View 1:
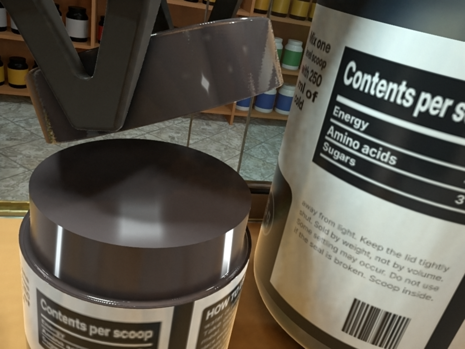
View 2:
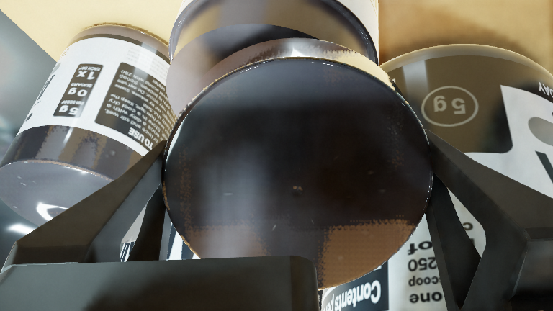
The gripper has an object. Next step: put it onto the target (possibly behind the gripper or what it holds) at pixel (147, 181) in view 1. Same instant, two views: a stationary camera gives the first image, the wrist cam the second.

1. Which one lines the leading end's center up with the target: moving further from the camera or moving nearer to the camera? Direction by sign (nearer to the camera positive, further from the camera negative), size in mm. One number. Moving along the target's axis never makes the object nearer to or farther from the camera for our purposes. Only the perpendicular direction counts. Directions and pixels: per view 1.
13.2
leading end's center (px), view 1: (168, 111)
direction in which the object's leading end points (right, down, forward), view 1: [0.23, 0.94, 0.24]
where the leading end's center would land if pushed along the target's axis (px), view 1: (162, 167)
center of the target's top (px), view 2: (265, 105)
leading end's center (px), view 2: (294, 157)

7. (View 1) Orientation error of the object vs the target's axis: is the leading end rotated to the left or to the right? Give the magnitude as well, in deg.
21° right
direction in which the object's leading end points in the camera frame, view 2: [0.00, -0.46, 0.89]
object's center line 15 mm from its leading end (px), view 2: (295, 177)

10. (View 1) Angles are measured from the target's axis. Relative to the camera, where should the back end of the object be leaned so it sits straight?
Toward the camera

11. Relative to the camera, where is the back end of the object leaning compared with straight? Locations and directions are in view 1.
Away from the camera
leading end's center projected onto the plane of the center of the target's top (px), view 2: (300, 109)
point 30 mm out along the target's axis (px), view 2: (255, 163)
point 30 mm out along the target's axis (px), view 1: (154, 108)

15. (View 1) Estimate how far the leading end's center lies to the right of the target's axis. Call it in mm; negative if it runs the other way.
5.4

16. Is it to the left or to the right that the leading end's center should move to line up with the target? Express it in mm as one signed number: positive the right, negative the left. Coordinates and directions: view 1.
-5.4
